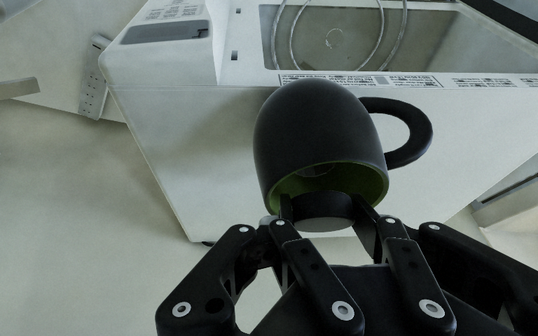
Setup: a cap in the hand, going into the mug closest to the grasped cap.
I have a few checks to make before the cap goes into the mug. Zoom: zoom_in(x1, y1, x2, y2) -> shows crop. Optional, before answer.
zoom_in(170, 70, 430, 330)
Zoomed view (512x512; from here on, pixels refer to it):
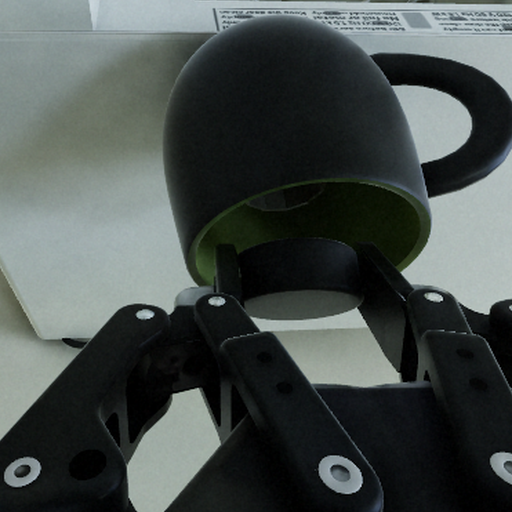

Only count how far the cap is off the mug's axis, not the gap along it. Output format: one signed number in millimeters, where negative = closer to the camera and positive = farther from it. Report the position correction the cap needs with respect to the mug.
8

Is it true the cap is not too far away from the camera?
Yes

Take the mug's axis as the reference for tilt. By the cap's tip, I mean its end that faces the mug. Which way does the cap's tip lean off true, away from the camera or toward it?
Toward

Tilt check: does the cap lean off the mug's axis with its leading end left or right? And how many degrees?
right, 6°

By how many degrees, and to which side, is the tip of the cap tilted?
6° to the right
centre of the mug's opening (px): (305, 255)
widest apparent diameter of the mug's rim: 231 px
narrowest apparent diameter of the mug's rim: 117 px
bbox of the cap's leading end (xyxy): [232, 235, 355, 277]
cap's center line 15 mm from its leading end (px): (297, 300)
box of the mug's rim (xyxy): [194, 182, 422, 305]
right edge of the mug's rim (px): (422, 232)
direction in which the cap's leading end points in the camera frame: [0.00, -0.88, 0.47]
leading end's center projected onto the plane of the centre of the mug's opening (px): (290, 247)
